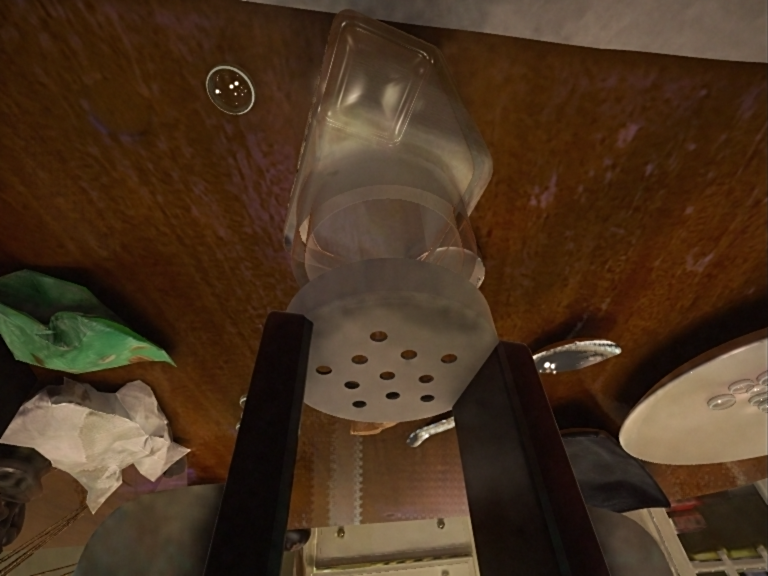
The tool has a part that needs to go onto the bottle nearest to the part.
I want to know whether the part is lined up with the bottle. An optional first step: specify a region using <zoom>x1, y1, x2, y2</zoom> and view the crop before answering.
<zoom>220, 130, 560, 470</zoom>
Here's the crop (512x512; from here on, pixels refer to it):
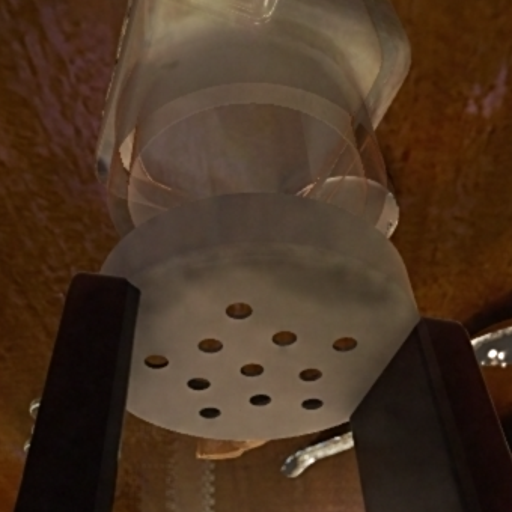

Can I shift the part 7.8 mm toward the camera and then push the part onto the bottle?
Yes. It's already straight, so go ahead.
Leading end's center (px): (252, 308)
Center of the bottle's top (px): (247, 205)
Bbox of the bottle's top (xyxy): [105, 81, 388, 294]
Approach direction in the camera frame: [-0.04, -0.71, 0.70]
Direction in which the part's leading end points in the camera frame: [-0.03, -0.71, 0.70]
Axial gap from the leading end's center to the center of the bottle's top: 11.4 mm
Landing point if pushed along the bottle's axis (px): (248, 245)
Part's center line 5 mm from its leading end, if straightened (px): (254, 339)
